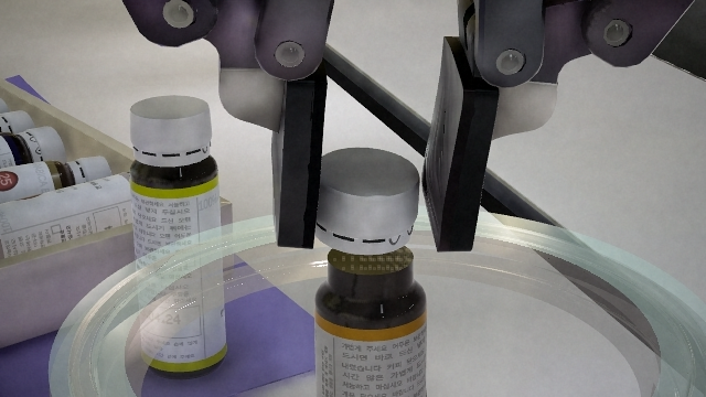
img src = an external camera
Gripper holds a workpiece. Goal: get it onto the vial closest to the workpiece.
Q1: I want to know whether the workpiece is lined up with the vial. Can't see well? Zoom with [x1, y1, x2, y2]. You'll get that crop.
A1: [280, 130, 510, 360]
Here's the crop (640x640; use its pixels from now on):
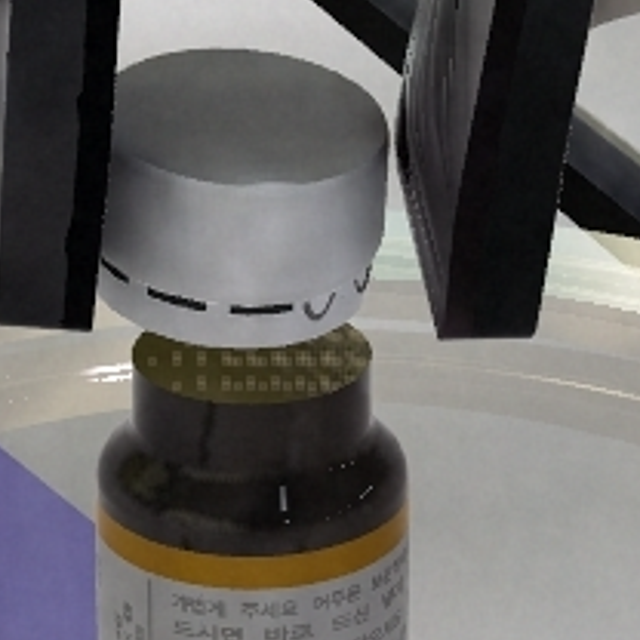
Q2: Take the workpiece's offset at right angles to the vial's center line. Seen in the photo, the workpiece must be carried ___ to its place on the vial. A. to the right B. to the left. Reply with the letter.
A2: A
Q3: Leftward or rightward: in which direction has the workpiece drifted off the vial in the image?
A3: Leftward
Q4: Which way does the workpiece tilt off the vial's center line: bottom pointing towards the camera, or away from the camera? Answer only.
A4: away
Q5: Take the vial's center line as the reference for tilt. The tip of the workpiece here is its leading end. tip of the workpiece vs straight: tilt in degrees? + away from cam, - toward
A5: +7°
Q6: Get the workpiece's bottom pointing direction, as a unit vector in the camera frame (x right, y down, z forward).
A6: [-0.08, 0.87, 0.49]
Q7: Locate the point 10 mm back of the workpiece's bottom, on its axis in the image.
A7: [238, 155]
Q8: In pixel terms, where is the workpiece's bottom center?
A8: [227, 275]
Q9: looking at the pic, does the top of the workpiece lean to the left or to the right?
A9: right
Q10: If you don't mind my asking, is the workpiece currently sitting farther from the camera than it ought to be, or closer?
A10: closer
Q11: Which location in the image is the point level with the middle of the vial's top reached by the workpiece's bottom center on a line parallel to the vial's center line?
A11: [227, 383]
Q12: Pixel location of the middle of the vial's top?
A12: [251, 352]
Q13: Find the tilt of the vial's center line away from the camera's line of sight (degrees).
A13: 65
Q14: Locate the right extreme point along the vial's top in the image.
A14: [373, 351]
